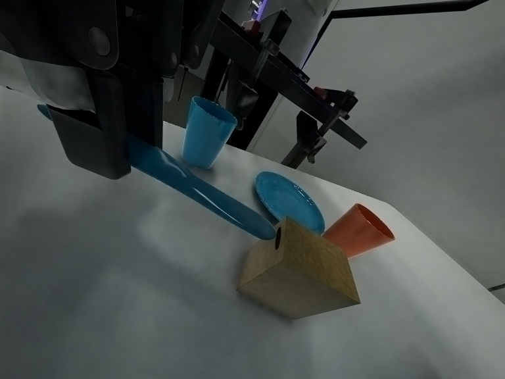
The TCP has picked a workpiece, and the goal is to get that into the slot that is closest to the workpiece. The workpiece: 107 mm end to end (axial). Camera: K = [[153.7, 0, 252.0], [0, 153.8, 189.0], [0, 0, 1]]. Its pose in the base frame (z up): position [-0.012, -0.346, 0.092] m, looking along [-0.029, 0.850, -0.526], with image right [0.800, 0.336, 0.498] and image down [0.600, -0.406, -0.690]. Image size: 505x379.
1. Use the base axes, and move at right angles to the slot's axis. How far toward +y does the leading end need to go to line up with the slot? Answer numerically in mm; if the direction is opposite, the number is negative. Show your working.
Move toward the bottom of the picture ≈ 0.3 mm, along [0.12, -0.67, -0.74]
Move away from the viewer ≈ 3.1 mm, along [-0.13, 0.73, -0.68]
y: 0.3 × -0.67 + 3.1 × 0.73 = 2.1 mm
So: 2.1
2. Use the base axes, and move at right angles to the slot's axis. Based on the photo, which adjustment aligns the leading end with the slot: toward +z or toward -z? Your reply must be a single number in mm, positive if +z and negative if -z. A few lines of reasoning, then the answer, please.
Move toward the bottom of the picture ≈ 0.3 mm, along [0.12, -0.67, -0.74]
Move away from the viewer ≈ 3.1 mm, along [-0.13, 0.73, -0.68]
z: 0.3 × -0.74 + 3.1 × -0.68 = -2.3 mm
So: -2.3
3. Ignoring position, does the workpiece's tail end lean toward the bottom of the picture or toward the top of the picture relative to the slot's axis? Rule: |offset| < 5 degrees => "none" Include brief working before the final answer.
Leading end at (275, 235)
50 mm back along its center line: (181, 180)
If it were straight, that would be at (181, 180)
The difference has a component of 0.7 px toward the top of the picture
At about 2.31 px/mm, that's 0.7 / 2.31 = 0.3 mm
Its tail end leans asin(0.3 / 50) = 0° that way
So: none
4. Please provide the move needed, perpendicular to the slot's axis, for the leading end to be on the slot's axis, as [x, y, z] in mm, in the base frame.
[-0.4, 2.0, -2.3]
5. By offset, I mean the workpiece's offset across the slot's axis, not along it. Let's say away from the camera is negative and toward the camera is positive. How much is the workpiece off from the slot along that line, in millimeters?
+3.1 mm
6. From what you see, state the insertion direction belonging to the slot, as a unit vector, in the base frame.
[0.98, 0.18, 0.00]
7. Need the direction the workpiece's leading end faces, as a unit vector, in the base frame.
[0.99, 0.17, 0.00]
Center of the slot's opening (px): (278, 237)
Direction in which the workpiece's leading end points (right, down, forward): [0.84, 0.52, 0.11]
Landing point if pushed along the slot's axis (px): (280, 238)
